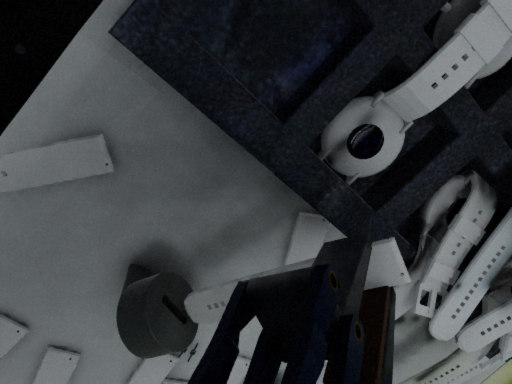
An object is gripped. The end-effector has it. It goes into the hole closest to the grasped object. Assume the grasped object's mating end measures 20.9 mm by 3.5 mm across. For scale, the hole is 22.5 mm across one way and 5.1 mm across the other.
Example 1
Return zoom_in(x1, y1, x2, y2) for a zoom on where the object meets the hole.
zoom_in(130, 260, 240, 370)
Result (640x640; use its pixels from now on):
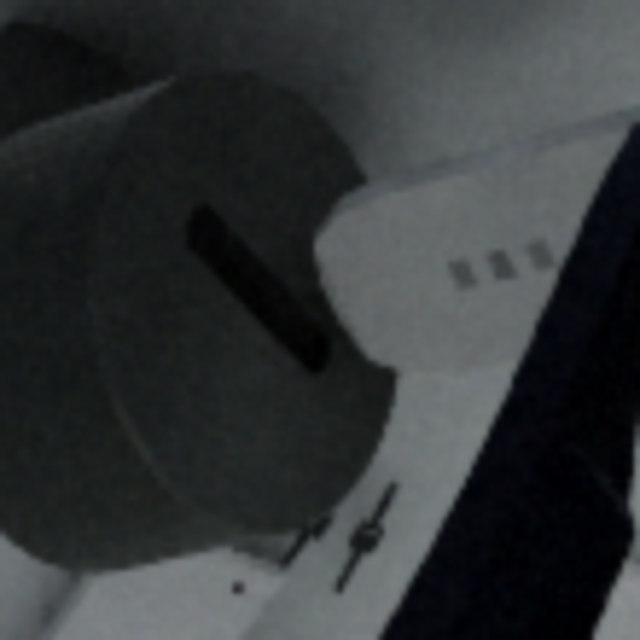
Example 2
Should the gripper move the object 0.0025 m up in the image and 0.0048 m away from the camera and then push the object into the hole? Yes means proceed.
No. That move goes the wrong way. Turn the object 20° counterclockwise, as seen from its tail end. Move the object 0.0025 m up in the image and 0.0048 m toward the camera. Then slide it straight in.
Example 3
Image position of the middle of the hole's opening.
x=260, y=291
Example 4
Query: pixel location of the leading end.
x=333, y=298
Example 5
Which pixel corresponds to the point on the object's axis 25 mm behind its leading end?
x=542, y=247
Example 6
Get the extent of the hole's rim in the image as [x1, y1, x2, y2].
[180, 195, 336, 384]
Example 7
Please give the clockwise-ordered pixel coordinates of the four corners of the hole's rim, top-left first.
x=200, y=195, x=336, y=341, x=319, y=384, x=180, y=237
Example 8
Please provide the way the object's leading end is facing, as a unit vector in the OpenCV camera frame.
[-0.85, 0.32, 0.42]
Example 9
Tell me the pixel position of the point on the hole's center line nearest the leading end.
x=296, y=281
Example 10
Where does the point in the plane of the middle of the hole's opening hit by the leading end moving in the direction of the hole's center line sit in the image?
x=297, y=308
